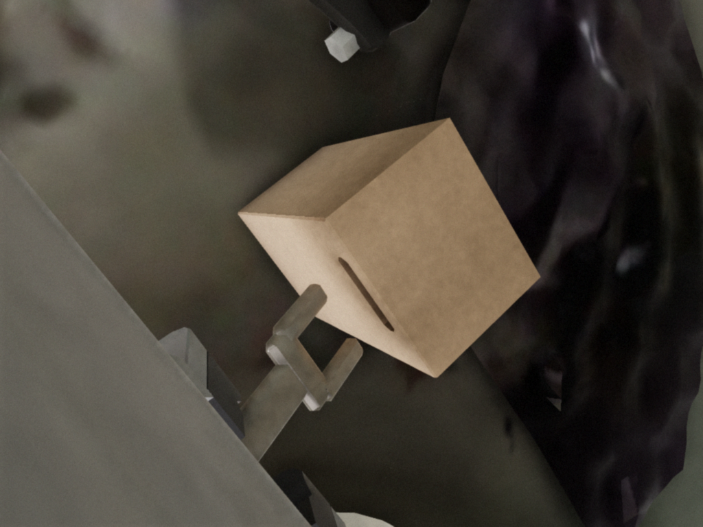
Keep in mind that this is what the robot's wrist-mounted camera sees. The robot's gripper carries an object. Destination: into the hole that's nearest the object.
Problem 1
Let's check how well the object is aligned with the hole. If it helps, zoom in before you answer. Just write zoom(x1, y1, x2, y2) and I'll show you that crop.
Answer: zoom(160, 180, 440, 460)
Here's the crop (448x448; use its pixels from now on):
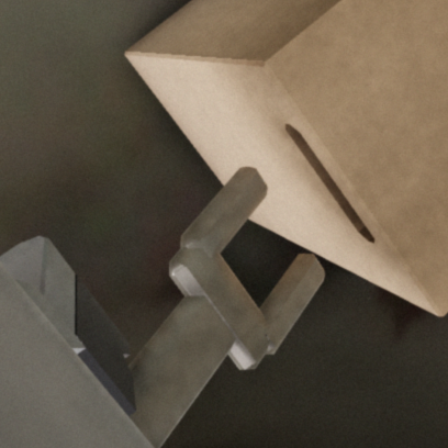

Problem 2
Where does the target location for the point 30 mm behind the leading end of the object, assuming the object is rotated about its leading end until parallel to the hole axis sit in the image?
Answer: (110, 374)

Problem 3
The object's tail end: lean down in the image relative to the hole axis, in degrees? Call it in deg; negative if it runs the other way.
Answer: 9.2

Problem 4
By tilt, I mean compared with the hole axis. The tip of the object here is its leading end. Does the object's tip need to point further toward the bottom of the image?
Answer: Yes

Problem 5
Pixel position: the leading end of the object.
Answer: (287, 219)

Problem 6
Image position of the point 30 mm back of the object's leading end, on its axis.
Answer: (157, 389)

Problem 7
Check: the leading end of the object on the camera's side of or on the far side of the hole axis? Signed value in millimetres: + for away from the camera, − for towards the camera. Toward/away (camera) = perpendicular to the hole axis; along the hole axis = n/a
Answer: 0.3

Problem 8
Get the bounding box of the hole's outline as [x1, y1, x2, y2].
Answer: [280, 122, 379, 246]

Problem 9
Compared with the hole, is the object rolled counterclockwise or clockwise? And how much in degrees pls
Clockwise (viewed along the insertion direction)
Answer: Clockwise, 1.7 degrees

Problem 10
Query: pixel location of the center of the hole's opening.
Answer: (330, 184)

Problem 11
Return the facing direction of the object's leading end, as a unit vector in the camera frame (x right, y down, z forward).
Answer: [0.48, -0.58, 0.66]

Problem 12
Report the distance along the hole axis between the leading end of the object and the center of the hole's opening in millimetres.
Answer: 7.7 mm

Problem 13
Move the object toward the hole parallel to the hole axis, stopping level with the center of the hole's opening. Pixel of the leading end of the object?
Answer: (328, 183)

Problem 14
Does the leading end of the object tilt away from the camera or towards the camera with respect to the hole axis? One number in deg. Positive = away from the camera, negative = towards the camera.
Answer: 26.1
